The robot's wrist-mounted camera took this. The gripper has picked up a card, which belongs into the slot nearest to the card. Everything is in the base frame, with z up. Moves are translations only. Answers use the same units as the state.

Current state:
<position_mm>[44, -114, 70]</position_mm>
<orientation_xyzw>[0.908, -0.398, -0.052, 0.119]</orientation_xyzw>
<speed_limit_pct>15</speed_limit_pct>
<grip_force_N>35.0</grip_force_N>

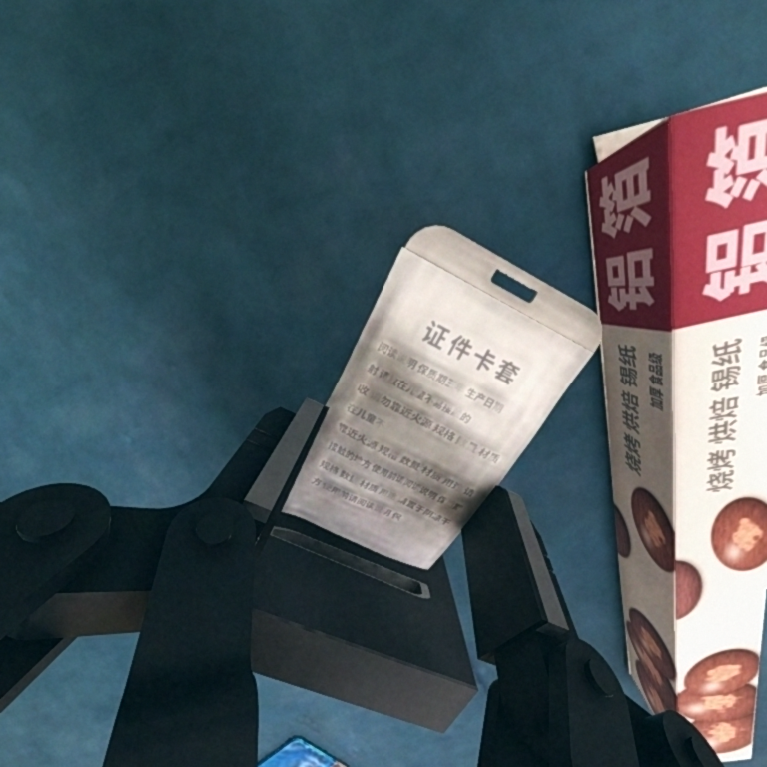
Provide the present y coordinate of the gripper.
-114 mm
